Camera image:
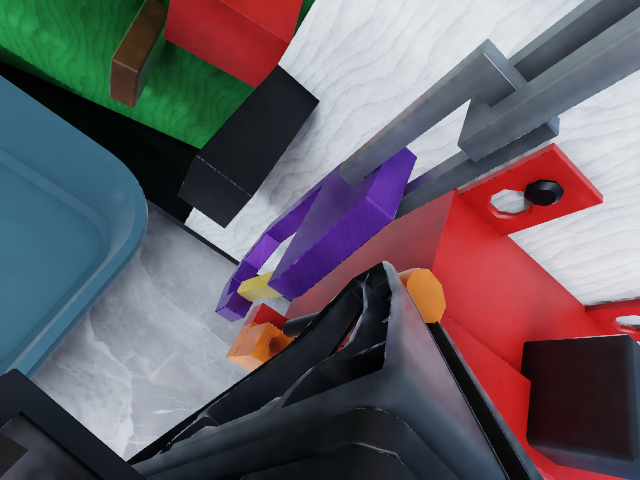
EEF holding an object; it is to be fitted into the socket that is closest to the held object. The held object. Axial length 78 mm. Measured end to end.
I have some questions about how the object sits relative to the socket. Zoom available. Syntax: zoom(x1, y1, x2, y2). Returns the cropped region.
zoom(220, 290, 320, 390)
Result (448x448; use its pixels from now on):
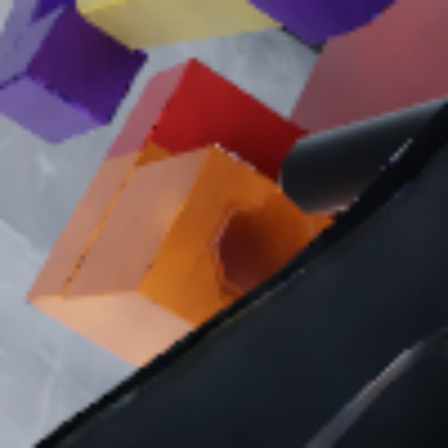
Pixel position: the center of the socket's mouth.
[264, 249]
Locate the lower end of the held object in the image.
[293, 181]
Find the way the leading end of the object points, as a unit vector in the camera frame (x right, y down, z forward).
[-0.57, 0.31, 0.76]
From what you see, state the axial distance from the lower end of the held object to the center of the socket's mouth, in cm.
1.01
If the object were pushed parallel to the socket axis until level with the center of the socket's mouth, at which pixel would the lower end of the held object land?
[252, 191]
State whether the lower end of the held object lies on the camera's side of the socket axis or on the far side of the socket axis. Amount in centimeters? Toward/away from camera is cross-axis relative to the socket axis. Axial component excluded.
0.03 cm to the camera's side
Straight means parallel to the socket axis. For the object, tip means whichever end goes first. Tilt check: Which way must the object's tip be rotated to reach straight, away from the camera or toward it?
The tip must be rotated 4° away from the camera.
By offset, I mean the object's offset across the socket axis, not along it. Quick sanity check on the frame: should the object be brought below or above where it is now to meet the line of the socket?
Below
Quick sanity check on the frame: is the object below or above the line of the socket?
Above
